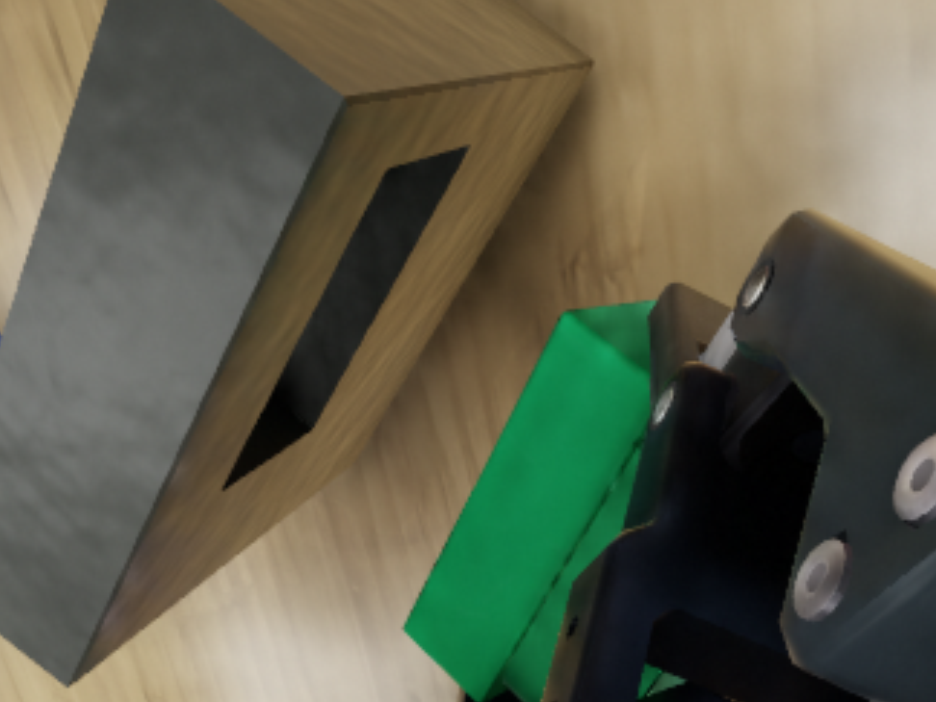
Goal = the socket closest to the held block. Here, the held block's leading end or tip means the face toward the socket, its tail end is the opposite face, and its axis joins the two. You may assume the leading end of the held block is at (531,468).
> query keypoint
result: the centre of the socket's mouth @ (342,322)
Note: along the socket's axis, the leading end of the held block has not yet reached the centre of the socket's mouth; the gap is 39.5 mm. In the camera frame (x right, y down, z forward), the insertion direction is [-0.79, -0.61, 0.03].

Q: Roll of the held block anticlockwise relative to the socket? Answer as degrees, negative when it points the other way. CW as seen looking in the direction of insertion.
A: 1
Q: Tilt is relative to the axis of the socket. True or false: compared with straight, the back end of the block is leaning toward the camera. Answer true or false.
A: true
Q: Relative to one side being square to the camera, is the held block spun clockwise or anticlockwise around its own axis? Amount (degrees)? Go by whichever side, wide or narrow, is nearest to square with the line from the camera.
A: 31 degrees anticlockwise
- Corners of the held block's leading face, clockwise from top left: (562,310), (669,296), (508,581), (400,631)
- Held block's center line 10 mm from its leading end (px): (575,506)
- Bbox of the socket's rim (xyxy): [219, 144, 472, 493]
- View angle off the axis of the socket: 75 degrees
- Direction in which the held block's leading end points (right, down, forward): [-0.69, -0.62, 0.36]
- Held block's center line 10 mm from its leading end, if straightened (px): (579,505)
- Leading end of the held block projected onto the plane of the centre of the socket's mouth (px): (341,323)
